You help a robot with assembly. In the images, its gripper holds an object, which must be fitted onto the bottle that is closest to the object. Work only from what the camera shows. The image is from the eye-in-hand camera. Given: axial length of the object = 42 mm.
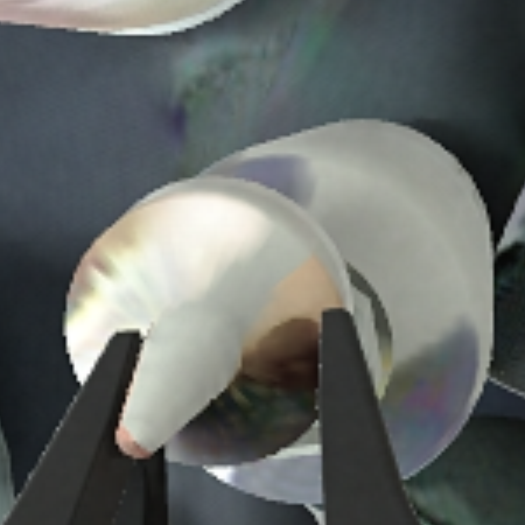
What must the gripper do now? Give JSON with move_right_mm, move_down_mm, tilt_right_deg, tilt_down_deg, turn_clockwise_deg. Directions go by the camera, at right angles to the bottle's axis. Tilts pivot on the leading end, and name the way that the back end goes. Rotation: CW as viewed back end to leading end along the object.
{"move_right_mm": 4.9, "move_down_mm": 12.5, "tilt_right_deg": 0, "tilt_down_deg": -9, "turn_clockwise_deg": 0}

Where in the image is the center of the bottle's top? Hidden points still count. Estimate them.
(276, 363)

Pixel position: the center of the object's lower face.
(223, 302)

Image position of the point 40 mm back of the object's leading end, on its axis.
(139, 434)

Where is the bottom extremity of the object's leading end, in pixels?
(227, 423)

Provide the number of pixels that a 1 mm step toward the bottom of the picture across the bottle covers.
6.4

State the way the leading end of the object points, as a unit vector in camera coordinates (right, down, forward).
[0.17, -0.21, 0.96]

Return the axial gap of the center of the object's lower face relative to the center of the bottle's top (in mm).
15.1 mm

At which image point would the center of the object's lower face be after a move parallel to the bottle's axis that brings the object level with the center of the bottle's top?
(245, 282)
